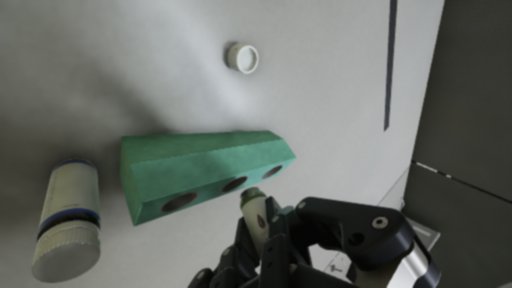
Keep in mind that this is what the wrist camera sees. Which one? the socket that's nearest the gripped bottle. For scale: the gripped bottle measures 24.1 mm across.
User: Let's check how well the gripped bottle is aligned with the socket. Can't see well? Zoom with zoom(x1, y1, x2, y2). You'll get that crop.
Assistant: zoom(200, 140, 300, 240)
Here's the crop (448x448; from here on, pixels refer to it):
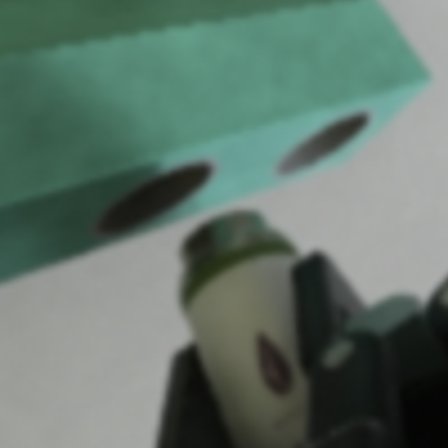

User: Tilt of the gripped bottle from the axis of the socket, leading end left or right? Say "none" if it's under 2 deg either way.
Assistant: Right

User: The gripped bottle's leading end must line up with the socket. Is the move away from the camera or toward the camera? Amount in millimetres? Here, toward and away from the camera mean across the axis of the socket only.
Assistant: Unclear from this view: probably between 8.0 mm toward and 6.0 mm away. A closer look or another angle would help.

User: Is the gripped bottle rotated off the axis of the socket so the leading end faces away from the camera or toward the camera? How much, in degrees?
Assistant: Away, 19 deg

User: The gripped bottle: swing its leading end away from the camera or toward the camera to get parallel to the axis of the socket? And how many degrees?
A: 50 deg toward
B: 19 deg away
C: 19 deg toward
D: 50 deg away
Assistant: C
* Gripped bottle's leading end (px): (223, 241)
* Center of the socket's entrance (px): (156, 199)
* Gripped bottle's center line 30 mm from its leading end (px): (286, 381)
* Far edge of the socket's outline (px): (164, 212)
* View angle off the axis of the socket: 75 deg
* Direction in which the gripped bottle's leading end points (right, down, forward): [-0.38, -0.65, 0.66]
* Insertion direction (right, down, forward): [-0.49, -0.78, 0.37]
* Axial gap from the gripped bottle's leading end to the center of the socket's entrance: 12.2 mm
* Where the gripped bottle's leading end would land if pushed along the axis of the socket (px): (193, 187)
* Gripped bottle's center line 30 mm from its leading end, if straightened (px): (303, 385)
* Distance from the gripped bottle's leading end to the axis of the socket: 9.6 mm
